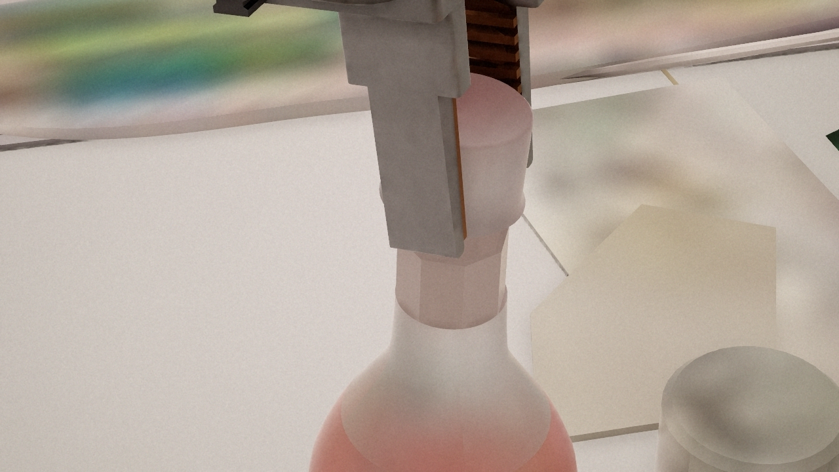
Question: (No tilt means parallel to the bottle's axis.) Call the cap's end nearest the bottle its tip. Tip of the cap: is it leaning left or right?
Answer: Left.

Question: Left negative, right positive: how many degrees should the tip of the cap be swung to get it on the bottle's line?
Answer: 4°

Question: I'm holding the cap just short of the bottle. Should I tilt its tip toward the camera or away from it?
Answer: Away from the camera.

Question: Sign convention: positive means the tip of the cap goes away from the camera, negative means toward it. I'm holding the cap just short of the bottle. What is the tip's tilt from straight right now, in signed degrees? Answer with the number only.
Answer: -3

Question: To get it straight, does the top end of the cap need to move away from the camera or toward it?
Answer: Toward

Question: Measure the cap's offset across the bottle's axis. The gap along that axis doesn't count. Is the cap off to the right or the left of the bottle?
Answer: It's off to the left.

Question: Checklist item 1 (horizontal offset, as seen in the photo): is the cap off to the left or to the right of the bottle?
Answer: Left

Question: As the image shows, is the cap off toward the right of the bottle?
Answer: No

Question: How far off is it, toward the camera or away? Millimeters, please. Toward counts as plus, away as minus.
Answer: -2.2 mm
